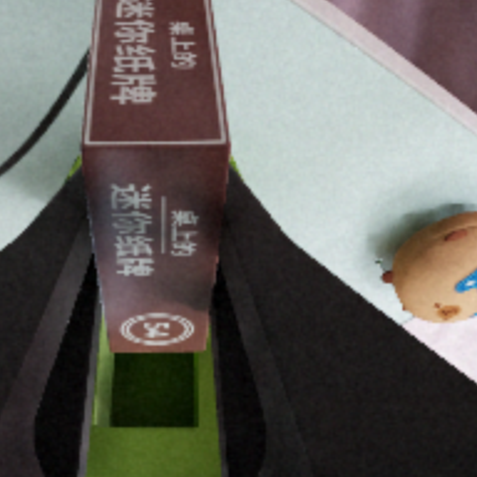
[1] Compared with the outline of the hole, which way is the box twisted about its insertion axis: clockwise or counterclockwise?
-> It's twisted counterclockwise.
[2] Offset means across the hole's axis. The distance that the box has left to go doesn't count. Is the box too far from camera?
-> Yes
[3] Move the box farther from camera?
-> No
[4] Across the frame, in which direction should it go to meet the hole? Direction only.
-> left
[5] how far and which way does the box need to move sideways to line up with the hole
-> 2.7 mm left
